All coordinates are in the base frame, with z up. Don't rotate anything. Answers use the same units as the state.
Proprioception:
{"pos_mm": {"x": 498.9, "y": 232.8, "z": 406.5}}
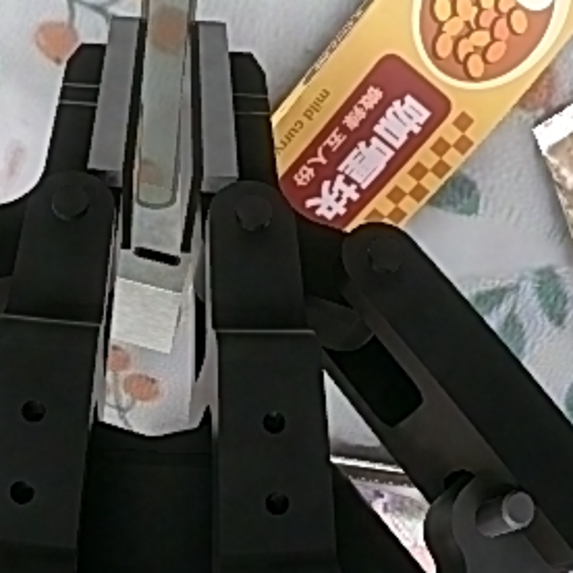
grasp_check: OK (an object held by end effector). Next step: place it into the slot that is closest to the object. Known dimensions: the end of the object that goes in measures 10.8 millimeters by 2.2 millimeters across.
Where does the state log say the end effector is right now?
{"x": 498.9, "y": 232.8, "z": 406.5}
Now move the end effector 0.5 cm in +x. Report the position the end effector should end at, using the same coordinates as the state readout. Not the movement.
{"x": 503.9, "y": 232.8, "z": 406.5}
